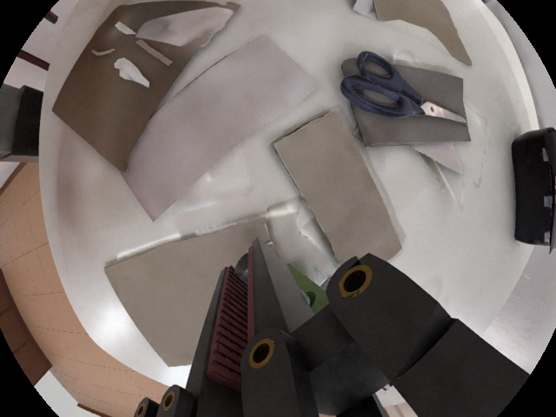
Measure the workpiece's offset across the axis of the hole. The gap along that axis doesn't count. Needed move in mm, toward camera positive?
-4.6 mm

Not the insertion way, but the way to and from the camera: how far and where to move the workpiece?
4.6 mm farther from the camera

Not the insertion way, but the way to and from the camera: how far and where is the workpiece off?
4.6 mm too close to the camera

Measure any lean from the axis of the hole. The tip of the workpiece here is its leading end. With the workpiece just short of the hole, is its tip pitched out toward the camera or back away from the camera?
Back away from the camera

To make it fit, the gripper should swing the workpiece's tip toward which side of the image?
Left

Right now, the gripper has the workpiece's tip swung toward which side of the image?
Right

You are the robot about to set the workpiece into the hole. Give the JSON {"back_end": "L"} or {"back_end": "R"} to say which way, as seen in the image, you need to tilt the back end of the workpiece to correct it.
{"back_end": "R"}
